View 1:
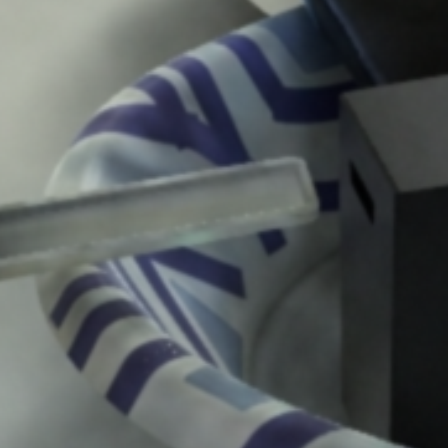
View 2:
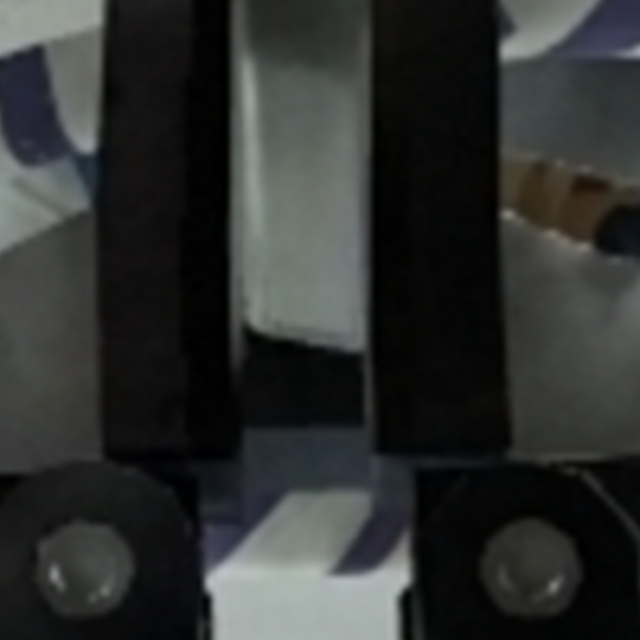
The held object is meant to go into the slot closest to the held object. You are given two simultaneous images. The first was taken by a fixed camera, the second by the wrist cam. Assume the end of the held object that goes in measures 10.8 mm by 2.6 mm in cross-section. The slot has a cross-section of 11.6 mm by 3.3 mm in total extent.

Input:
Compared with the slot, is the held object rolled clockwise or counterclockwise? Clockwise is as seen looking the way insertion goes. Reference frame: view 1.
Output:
clockwise
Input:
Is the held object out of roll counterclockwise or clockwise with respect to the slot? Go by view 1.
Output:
clockwise
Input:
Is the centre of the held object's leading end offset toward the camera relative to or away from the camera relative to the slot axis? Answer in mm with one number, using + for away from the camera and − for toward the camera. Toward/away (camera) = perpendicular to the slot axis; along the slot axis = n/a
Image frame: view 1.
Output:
-0.7
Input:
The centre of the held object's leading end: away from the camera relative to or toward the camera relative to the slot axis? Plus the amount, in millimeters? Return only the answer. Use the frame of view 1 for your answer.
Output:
toward, 0.7 mm
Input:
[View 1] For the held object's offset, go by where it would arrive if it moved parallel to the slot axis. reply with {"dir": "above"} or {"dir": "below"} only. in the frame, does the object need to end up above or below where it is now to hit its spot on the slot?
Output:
{"dir": "below"}
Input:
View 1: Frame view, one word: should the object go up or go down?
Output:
down
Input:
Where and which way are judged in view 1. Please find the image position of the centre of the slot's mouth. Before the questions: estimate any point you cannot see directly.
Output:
(361, 192)
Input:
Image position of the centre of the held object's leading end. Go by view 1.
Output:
(312, 188)
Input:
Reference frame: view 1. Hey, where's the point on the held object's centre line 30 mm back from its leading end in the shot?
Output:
(67, 234)
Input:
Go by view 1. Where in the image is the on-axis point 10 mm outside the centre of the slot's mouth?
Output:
(278, 205)
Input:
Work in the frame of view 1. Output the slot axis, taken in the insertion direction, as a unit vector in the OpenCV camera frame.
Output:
[0.98, -0.15, -0.12]
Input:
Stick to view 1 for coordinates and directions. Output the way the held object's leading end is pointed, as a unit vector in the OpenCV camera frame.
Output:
[0.97, -0.17, -0.15]
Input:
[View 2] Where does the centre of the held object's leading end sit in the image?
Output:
(312, 331)
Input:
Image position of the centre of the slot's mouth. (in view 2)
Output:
(310, 340)
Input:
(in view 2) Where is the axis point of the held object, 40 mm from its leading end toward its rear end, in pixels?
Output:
(312, 89)
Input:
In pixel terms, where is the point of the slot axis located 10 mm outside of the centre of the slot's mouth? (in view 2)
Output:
(309, 295)
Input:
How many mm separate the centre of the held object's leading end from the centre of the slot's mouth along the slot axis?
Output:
5.9 mm
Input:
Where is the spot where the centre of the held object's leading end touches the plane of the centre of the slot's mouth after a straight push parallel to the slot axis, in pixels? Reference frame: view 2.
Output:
(313, 357)
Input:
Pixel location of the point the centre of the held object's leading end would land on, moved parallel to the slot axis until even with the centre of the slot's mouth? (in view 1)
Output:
(361, 180)
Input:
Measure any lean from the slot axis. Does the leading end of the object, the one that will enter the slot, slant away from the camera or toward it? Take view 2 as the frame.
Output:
toward
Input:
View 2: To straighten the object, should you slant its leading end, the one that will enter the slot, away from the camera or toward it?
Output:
away
